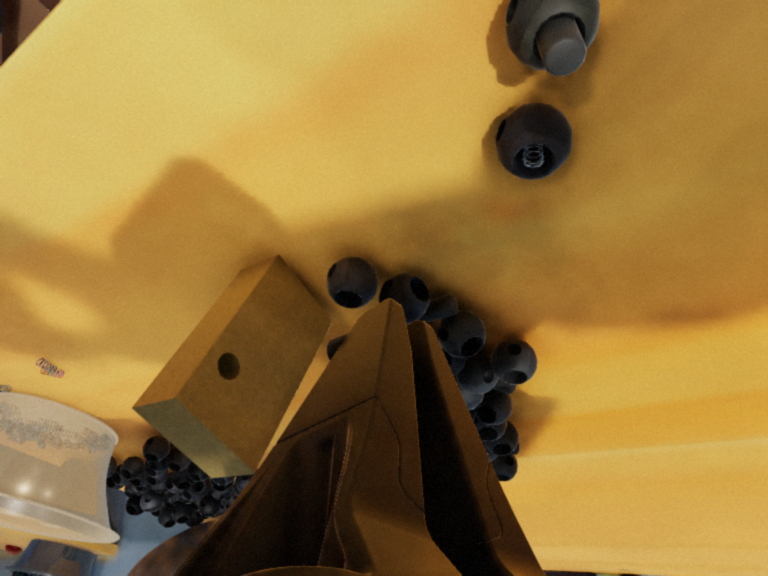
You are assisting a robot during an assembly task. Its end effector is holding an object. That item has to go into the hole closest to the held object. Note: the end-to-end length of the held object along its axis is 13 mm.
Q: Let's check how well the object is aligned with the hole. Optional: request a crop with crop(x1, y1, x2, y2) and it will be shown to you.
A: crop(180, 290, 420, 530)
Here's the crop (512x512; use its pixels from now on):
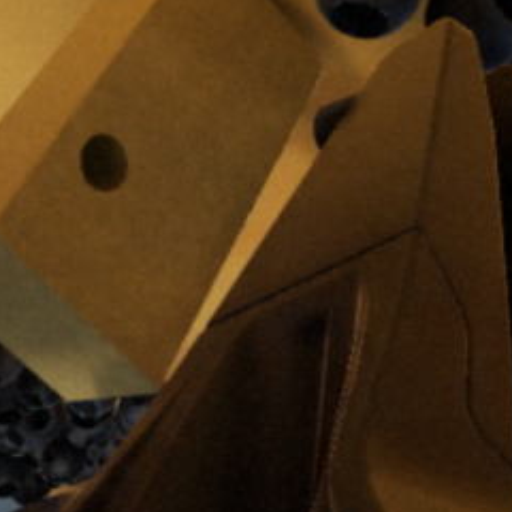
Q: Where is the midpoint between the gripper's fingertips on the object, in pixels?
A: [449, 62]
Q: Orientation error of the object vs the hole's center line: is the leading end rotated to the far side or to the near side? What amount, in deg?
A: 4 degrees to the near side
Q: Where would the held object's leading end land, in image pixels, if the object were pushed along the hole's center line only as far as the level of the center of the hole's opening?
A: [89, 194]
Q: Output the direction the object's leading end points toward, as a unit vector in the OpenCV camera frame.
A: [-0.82, 0.34, 0.46]
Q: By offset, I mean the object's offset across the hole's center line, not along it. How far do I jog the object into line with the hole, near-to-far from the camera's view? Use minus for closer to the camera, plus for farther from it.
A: +3.7 mm
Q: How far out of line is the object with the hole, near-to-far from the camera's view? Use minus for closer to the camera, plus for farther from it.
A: -3.7 mm
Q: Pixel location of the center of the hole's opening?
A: [104, 162]
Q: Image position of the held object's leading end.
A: [332, 136]
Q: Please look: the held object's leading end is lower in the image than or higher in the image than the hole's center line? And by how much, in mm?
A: 3.8 mm lower
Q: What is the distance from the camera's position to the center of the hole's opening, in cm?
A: 16.7 cm
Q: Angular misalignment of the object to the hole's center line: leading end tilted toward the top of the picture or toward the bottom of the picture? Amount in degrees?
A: 5 degrees down
